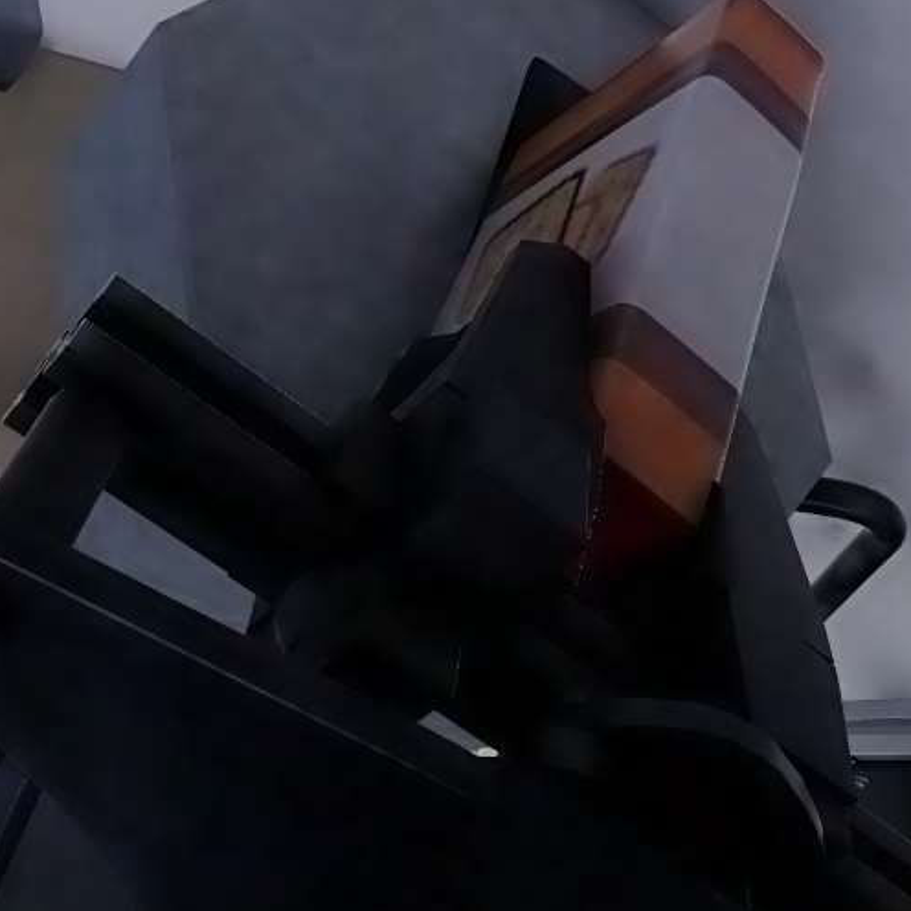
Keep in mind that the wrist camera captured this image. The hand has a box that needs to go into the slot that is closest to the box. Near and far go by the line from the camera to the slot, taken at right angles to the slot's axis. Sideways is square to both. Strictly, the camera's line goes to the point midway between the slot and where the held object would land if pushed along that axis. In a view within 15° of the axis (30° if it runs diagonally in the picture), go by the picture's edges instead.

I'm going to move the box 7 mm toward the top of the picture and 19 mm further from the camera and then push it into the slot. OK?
Not yet. Twist the box 6° anticlockwise, as seen from its rear end. Then make that move, and push it straight in.
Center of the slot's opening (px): (533, 264)
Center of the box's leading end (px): (478, 355)
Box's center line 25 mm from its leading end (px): (590, 293)
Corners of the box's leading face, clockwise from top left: (516, 145), (594, 209), (429, 626), (321, 553)
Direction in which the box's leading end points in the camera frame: [-0.55, 0.41, 0.73]
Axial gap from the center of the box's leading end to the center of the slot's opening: 1 mm
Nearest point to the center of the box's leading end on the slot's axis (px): (536, 262)
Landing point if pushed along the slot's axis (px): (476, 357)
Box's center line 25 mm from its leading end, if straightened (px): (590, 291)
